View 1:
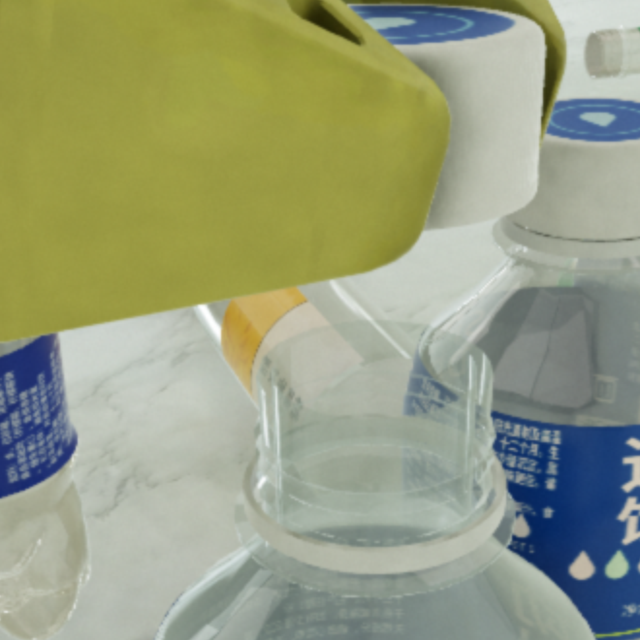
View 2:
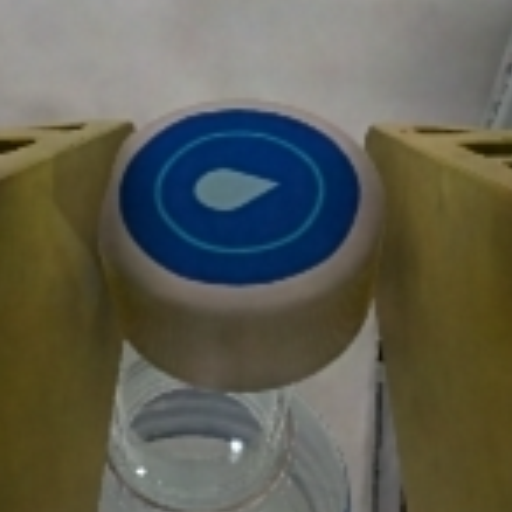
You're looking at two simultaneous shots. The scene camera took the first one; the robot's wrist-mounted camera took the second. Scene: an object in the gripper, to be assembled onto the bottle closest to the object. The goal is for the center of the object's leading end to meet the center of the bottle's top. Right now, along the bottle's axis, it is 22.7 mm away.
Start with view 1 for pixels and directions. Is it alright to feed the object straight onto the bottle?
No. Swing the object's top 4 degrees toward the viewer, pivoting on its leading end. Shift the object 5.1 mm away from the viewer. Then guide it straight on.
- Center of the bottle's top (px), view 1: [373, 369]
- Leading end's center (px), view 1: [376, 186]
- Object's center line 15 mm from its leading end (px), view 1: [380, 26]
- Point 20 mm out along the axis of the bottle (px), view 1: [373, 195]
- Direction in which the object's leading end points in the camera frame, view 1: [0.02, 0.88, 0.47]
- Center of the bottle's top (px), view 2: [197, 384]
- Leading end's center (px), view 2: [240, 276]
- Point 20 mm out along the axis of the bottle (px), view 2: [200, 304]
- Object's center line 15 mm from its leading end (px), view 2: [239, 188]
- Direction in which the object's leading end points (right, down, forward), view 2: [-0.02, 0.76, 0.65]
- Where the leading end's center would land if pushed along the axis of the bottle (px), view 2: [230, 371]
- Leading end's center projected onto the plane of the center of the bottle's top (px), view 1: [375, 391]
